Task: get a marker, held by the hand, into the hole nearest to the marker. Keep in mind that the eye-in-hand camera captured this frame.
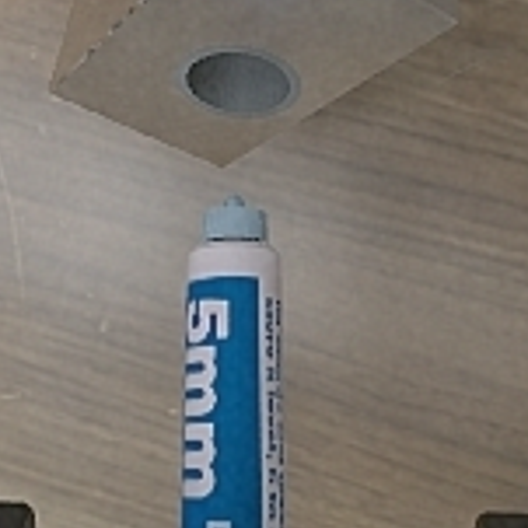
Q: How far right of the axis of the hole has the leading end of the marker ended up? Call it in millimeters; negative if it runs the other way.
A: 2.0
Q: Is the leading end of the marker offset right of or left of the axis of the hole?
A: Right
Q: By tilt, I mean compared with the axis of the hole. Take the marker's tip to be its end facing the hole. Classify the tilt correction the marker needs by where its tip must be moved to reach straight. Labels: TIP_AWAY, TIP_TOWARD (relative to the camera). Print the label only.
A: TIP_AWAY
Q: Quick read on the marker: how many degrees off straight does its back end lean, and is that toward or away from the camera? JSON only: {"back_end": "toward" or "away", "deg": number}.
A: {"back_end": "away", "deg": 10.2}
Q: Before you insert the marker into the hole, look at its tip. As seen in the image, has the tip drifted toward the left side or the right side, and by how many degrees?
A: The left side, 6.3 degrees
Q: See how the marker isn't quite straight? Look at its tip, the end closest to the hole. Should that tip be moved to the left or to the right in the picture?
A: Right
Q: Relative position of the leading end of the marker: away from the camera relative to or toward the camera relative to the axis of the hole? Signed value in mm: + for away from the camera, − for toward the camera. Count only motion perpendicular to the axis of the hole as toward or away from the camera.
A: 6.5
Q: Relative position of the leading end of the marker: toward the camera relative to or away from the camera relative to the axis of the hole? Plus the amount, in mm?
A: Away, 6.5 mm
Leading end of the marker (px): (234, 194)
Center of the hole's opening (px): (237, 83)
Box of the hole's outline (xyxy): [186, 52, 289, 112]
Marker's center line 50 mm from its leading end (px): (233, 476)
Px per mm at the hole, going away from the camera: 2.7
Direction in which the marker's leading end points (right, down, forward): [0.00, -0.90, 0.43]
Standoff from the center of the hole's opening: 22.0 mm
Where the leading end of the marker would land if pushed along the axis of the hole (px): (245, 102)
